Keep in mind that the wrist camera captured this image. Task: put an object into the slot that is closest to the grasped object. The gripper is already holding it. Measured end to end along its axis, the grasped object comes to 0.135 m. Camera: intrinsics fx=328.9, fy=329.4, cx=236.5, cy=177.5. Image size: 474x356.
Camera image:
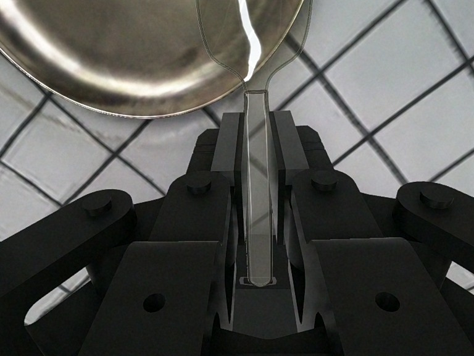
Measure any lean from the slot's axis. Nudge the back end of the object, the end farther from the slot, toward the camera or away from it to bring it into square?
Away from it
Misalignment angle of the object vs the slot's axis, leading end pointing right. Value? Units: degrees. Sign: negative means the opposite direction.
1.2
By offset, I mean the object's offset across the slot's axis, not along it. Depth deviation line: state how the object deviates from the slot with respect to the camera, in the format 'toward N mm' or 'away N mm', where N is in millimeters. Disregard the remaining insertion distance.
toward 4 mm
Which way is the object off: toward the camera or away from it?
Toward the camera, 4 mm.
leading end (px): [260, 286]
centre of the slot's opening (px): [257, 281]
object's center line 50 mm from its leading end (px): [257, 189]
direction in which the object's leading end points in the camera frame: [0.06, 0.86, 0.50]
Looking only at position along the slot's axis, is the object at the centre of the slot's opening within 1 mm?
yes
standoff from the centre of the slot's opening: 1 mm
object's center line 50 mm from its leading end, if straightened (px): [260, 183]
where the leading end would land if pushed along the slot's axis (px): [260, 287]
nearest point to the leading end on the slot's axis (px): [257, 280]
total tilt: 4.9 deg
